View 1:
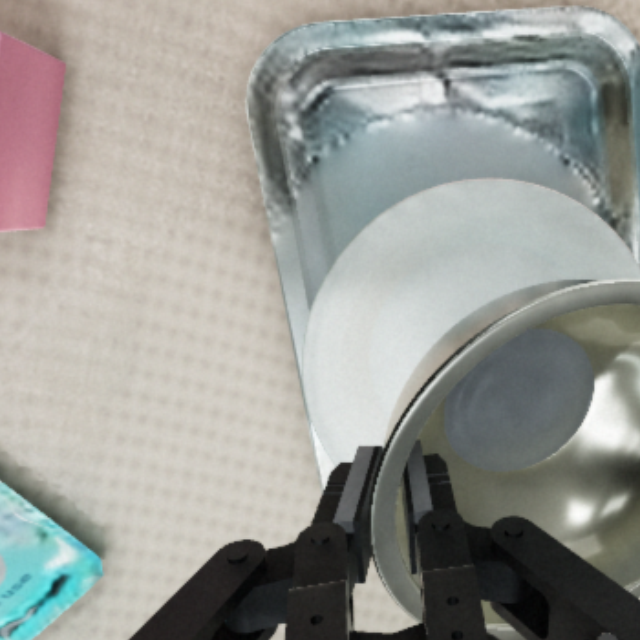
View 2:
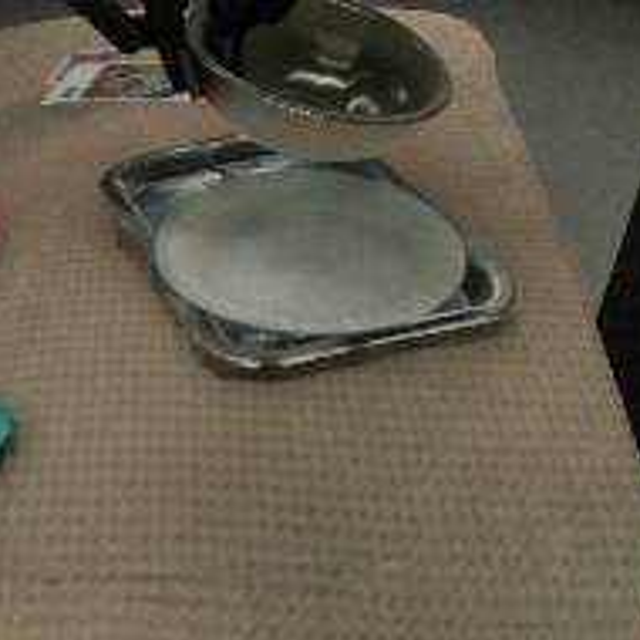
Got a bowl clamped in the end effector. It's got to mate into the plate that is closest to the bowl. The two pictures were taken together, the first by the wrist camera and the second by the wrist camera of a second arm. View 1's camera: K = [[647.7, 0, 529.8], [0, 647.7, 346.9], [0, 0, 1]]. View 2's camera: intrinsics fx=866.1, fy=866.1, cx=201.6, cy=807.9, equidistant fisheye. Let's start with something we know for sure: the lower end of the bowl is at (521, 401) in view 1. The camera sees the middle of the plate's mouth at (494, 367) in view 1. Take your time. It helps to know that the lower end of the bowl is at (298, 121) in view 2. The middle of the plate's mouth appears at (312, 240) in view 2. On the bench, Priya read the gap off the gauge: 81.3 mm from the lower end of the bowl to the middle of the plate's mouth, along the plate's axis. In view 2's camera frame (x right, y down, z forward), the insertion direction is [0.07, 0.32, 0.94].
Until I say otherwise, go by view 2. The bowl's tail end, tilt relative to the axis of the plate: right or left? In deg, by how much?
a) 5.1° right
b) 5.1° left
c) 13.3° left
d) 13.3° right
d

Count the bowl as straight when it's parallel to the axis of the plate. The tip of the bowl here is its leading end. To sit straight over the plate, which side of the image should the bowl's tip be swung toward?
Right

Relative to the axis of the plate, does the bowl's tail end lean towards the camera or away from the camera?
towards

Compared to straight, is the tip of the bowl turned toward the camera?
No

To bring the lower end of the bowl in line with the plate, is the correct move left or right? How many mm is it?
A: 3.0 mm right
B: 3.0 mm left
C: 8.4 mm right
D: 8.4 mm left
C

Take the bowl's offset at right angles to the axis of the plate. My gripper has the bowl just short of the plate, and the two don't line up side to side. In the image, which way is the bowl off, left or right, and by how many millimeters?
Left, 8.4 mm

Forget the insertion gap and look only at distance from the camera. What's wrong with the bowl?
Too far from the camera.

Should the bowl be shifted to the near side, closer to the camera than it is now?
Yes
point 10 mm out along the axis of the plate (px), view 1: (499, 371)
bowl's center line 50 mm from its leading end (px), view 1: (581, 477)
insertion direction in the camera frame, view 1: [-0.26, -0.21, 0.94]
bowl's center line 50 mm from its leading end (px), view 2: (321, 51)
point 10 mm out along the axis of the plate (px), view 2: (312, 226)
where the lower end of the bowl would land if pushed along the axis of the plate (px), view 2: (297, 236)
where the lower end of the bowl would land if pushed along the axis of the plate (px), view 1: (482, 355)
